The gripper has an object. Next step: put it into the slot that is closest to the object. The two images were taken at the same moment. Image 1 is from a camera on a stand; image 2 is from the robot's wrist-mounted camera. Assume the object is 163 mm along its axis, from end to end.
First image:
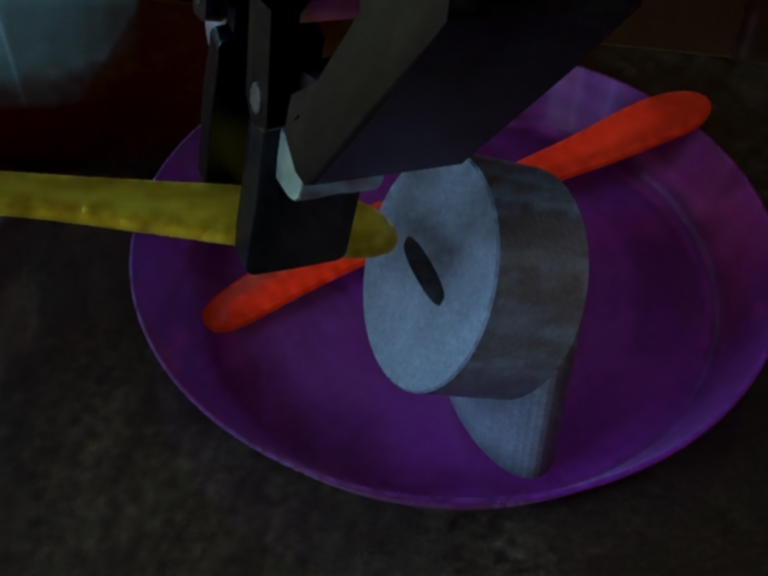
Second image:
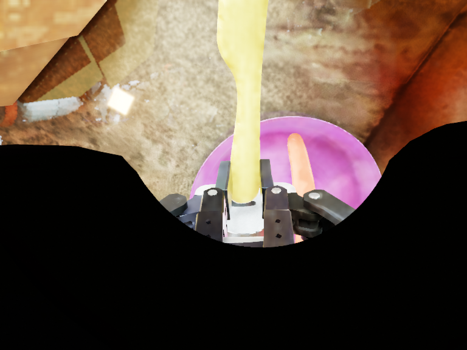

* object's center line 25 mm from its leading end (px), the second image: [243, 178]

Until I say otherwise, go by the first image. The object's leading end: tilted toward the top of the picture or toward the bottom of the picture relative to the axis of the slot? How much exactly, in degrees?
up, 5°

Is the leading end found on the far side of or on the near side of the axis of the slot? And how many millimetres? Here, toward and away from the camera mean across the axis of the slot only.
near side, 5.8 mm

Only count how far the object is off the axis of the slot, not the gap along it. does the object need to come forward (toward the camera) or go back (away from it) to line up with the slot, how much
back, 5.8 mm
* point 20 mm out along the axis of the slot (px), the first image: [348, 259]
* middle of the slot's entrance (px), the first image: [423, 269]
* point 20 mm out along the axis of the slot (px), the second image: [243, 186]

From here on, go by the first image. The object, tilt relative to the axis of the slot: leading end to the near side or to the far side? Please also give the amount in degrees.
far side, 1°

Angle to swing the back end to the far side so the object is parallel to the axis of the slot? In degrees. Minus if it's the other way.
1
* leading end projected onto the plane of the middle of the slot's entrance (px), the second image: [241, 213]
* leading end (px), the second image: [243, 202]
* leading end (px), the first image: [392, 228]
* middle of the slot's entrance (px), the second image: [241, 203]
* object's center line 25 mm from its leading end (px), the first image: [291, 221]
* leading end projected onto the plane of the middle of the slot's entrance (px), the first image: [442, 237]

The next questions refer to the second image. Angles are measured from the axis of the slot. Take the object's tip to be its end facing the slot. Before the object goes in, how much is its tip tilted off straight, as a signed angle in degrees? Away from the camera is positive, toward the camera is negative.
-2°

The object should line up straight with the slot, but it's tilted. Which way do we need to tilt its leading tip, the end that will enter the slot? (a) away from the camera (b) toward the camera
a
